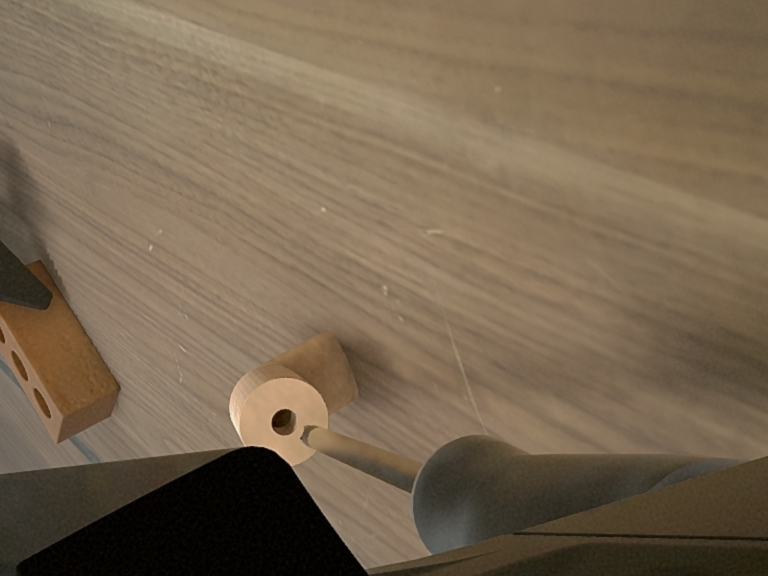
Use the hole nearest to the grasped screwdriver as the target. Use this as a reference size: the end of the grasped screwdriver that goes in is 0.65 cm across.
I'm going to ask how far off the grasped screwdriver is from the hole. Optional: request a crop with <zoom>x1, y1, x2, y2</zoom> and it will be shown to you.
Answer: <zoom>250, 370, 370, 490</zoom>
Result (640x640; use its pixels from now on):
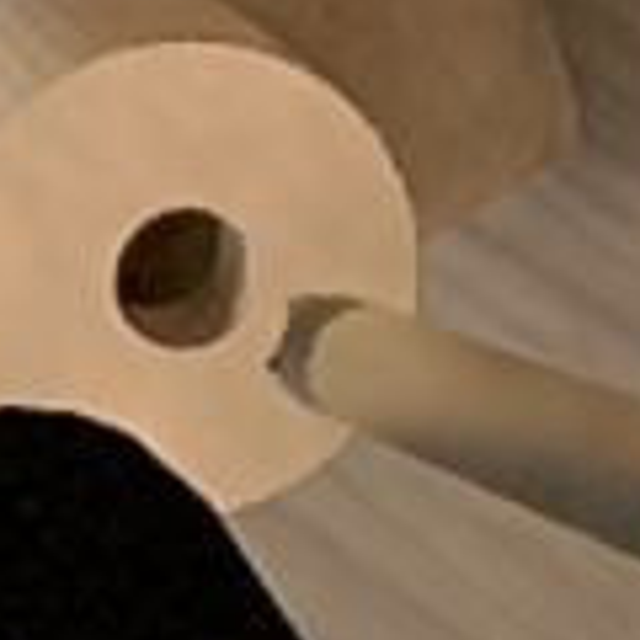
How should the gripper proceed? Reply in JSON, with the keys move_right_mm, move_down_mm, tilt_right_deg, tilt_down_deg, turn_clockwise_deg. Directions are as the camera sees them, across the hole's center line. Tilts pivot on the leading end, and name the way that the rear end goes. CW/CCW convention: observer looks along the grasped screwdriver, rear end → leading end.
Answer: {"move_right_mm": -5.7, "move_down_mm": -2.7, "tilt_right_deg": -5, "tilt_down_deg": 4, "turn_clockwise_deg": 0}
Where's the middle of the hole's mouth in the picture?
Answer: (185, 279)
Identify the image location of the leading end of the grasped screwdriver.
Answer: (301, 340)
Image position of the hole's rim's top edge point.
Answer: (184, 207)
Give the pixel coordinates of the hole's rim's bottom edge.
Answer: (185, 350)
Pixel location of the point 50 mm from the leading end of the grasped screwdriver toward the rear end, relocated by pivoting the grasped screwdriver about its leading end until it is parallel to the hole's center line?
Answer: (492, 548)
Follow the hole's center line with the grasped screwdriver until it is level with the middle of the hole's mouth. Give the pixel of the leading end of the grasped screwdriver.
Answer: (283, 321)
